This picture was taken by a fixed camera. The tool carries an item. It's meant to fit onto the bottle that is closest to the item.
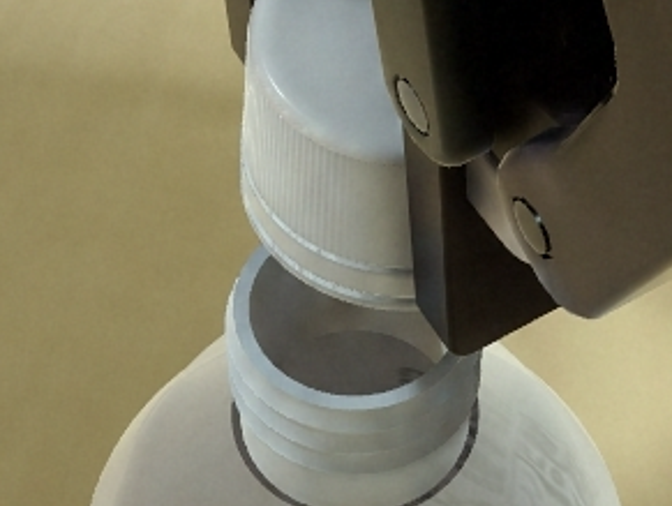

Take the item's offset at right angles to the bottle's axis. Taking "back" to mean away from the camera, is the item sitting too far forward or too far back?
too far back
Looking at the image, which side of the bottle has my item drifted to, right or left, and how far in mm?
Right, 5 mm
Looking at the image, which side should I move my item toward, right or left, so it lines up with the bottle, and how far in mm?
Left, 5 mm
